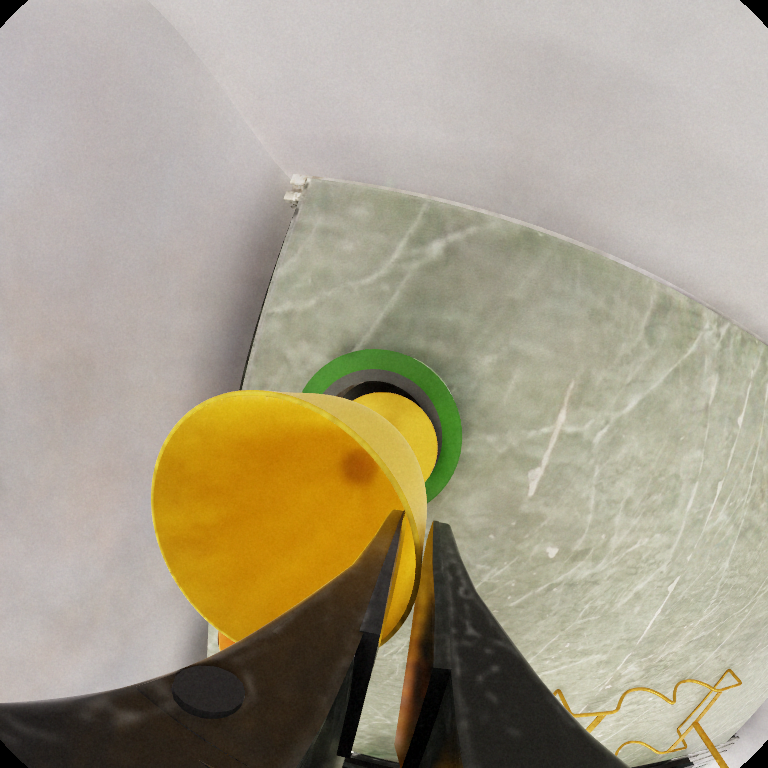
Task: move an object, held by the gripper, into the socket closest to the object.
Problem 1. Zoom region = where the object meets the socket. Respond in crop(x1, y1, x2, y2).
crop(230, 340, 580, 690)
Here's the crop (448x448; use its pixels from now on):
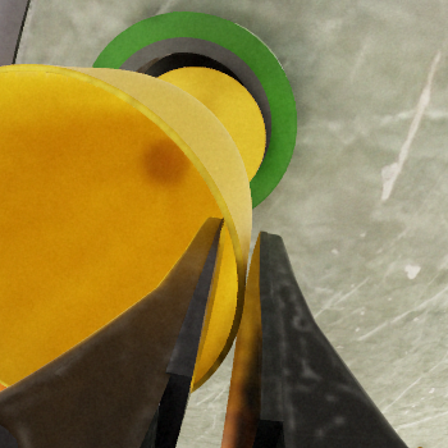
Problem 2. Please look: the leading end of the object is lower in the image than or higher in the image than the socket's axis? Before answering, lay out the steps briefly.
Leading end at (195, 137), socket at (183, 124)
Gap along the axis ≈ 2.7 mm
Pushed straight in, it lands at (195, 135)
Its miss has a component of 10.8 px down in the image
Scale that way ≈ 1.79 px/mm
Offset = 10.8 / 1.79 = 6.0 mm
So: Lower
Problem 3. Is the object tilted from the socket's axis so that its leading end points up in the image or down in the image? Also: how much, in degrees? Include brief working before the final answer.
Leading end at (195, 137)
50 mm back along its center line: (172, 155)
If it were straight, that would be at (177, 161)
The difference has a component of 5.4 px up in the image
At about 2.2 px/mm, that's 5.4 / 2.2 = 2.5 mm
Its tail end leans asin(2.5 / 50) = 3° that way, so its leading end points down in the image
So: Down, 3°
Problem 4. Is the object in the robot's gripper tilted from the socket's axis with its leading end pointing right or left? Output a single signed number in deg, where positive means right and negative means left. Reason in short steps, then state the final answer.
Leading end at (195, 137)
50 mm back along its center line: (172, 155)
If it were straight, that would be at (177, 161)
The difference has a component of 4.6 px left
At about 2.25 px/mm, that's 4.6 / 2.25 = 2.0 mm
Its tail end leans asin(2.0 / 50) = 2° that way, so its leading end points right
So: 2
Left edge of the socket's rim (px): (115, 122)
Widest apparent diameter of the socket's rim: 143 px
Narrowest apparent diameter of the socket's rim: 138 px
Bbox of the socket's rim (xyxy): [115, 52, 255, 192]
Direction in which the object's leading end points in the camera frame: [0.19, 0.00, 0.98]
